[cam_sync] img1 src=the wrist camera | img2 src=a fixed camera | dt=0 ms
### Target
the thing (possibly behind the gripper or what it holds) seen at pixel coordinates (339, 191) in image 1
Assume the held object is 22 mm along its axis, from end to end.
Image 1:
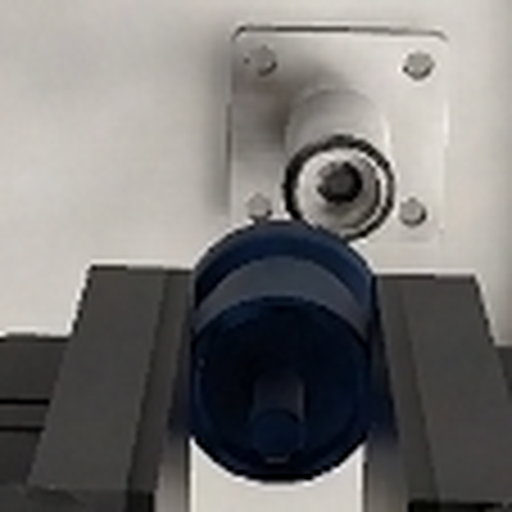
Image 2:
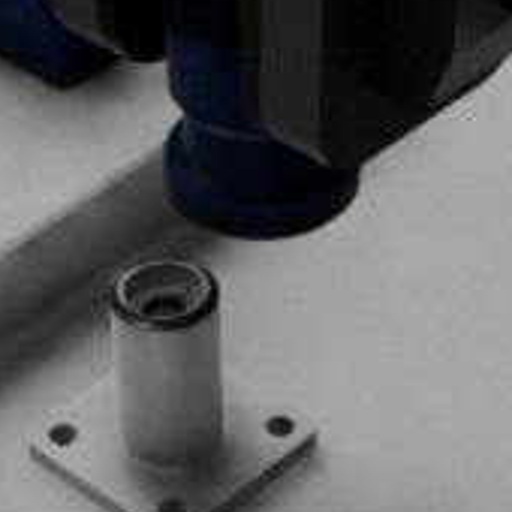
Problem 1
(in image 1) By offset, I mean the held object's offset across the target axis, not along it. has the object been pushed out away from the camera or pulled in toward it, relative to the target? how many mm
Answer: pushed out away from the camera, 6.7 mm
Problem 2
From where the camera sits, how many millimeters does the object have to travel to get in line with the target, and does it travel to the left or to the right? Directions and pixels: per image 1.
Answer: 4.1 mm, to the right
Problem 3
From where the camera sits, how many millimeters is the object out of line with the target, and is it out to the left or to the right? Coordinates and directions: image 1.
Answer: 4.1 mm, to the left
